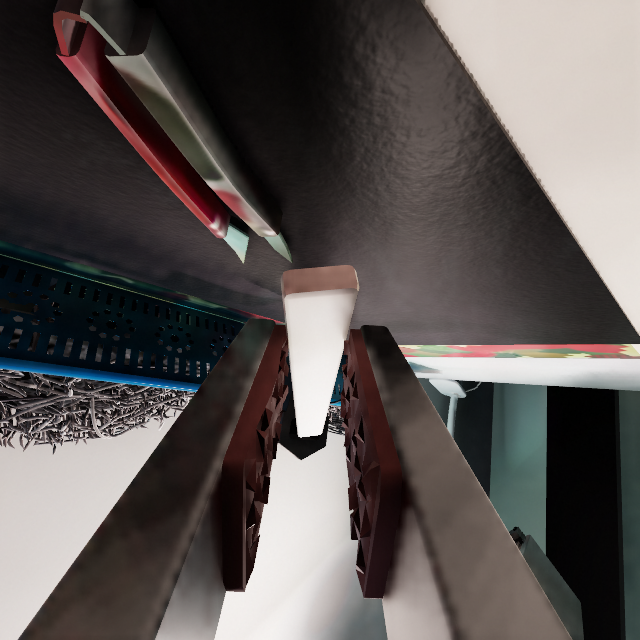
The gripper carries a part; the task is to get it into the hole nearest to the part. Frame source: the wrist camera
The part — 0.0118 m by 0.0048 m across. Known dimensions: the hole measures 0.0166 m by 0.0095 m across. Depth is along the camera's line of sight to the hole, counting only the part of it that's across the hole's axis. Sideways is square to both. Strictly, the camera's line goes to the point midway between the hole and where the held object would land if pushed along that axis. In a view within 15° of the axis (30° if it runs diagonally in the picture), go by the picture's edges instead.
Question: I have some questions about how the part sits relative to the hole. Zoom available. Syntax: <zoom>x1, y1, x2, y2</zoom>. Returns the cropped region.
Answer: <zoom>260, 350, 400, 490</zoom>
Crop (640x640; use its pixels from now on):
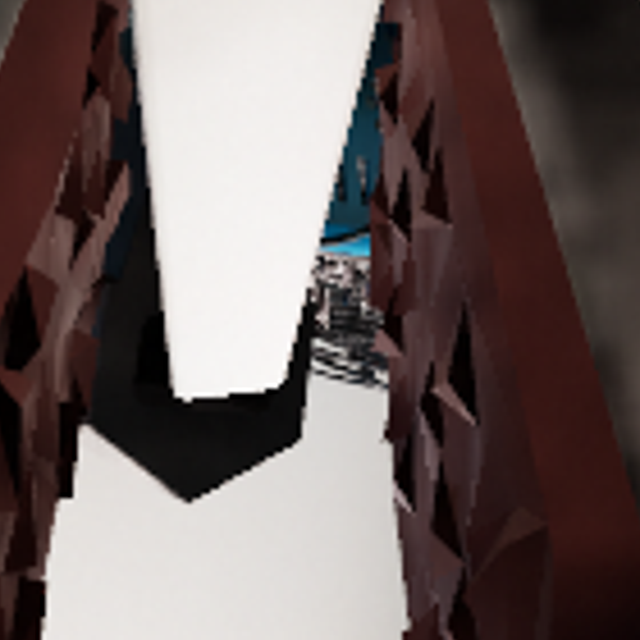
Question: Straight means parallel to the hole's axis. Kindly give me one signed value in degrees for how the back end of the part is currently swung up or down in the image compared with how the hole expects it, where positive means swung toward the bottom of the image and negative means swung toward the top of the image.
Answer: -9°
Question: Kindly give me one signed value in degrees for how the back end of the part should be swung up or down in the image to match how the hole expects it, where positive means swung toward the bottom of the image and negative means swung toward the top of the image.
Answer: +9°
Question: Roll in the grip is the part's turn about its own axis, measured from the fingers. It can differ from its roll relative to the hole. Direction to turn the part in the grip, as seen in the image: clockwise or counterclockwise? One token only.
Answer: clockwise
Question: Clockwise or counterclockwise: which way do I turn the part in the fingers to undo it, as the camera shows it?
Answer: clockwise
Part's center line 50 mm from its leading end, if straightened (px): (483, 461)
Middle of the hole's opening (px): (207, 364)
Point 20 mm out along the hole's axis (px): (288, 392)
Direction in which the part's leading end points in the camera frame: [-0.04, 0.45, 0.89]
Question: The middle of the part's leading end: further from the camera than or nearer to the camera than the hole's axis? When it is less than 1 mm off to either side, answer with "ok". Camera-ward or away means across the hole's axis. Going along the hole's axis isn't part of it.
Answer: ok
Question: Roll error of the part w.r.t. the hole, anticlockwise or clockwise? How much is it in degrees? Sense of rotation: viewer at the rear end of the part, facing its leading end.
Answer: Anticlockwise, 11°
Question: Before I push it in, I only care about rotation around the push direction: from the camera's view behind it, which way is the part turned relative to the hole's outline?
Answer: Counterclockwise
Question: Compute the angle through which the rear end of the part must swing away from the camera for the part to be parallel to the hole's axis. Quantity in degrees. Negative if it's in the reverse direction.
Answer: 28
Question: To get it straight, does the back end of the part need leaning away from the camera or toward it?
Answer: Away from the camera
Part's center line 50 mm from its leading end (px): (234, 265)
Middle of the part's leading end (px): (227, 372)
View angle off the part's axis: 9°
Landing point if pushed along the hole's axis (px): (211, 366)
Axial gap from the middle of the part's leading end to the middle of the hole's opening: 4 mm
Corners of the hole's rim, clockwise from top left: (143, 312), (281, 326), (270, 415), (130, 404)
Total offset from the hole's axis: 0 mm
